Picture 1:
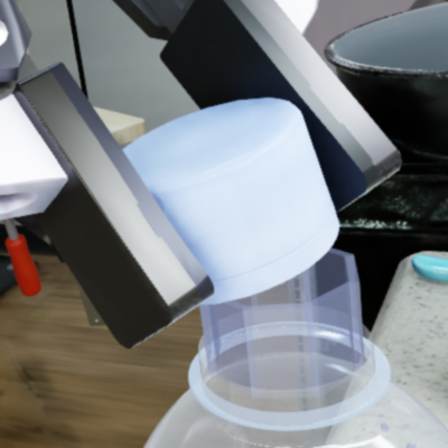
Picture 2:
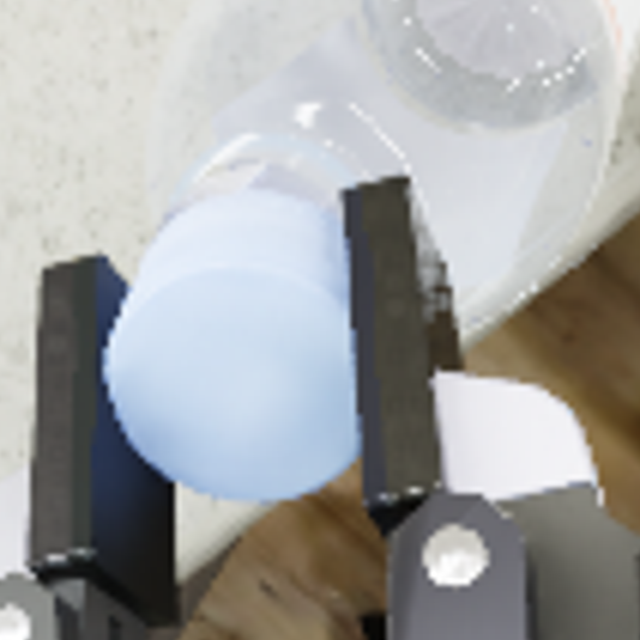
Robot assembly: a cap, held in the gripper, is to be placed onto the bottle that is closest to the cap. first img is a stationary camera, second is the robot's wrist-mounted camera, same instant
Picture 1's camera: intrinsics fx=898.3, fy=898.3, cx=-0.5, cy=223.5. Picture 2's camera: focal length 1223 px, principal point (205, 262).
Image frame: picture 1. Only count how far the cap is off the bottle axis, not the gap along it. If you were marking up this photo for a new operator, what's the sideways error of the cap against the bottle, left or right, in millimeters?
Left, 5.4 mm
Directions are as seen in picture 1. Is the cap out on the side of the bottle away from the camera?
No
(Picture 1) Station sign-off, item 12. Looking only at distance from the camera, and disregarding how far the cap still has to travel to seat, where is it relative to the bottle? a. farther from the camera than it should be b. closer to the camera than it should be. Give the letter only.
b
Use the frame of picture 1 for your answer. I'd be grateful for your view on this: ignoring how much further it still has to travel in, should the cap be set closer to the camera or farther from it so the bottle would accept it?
farther
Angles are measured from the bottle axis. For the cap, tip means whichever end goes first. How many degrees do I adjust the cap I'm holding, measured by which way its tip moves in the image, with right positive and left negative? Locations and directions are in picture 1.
-12°
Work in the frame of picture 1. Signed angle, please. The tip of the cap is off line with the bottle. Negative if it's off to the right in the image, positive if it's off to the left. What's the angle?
-12°
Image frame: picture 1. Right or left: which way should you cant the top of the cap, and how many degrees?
Right, 12 degrees
